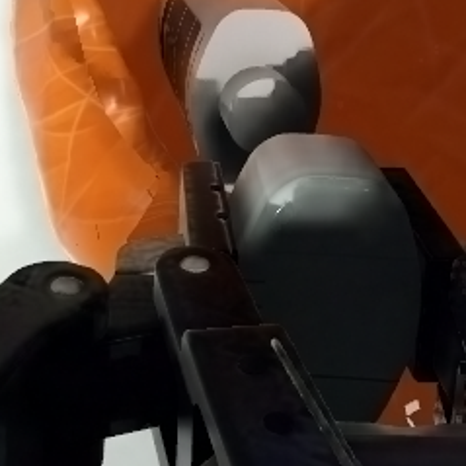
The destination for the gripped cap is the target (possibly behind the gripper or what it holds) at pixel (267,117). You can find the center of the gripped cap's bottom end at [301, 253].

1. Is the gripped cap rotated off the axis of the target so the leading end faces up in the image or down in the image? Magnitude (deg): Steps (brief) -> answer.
Leading end at [301, 253]
20 mm back along its center line: [324, 314]
If it were straight, that would be at [334, 311]
The difference has a component of 3.4 px down in the image
At about 5.94 px/mm, that's 3.4 / 5.94 = 0.6 mm
Its back end leans asin(0.6 / 20) = 2° that way, so its leading end points up in the image
Final answer: 2° up
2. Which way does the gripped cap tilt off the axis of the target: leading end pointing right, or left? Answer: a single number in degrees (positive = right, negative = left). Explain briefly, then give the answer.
Leading end at [301, 253]
20 mm back along its center line: [324, 314]
If it were straight, that would be at [334, 311]
The difference has a component of 9.4 px left
At about 6.27 px/mm, that's 9.4 / 6.27 = 1.5 mm
Its back end leans asin(1.5 / 20) = 4° that way, so its leading end points right
Final answer: +4
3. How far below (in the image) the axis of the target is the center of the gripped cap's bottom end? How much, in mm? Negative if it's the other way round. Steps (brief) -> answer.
Leading end at [301, 253], target at [267, 117]
Gap along the axis ≈ 41.8 mm
Pushed straight on, it lands at [255, 171]
Its miss has a component of 53.2 px down in the image
Scale that way ≈ 4.27 px/mm
Offset = 53.2 / 4.27 = 12.5 mm
Final answer: +12.5
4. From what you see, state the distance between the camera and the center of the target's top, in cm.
19.7 cm
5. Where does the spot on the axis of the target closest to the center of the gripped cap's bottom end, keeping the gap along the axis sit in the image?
[317, 186]
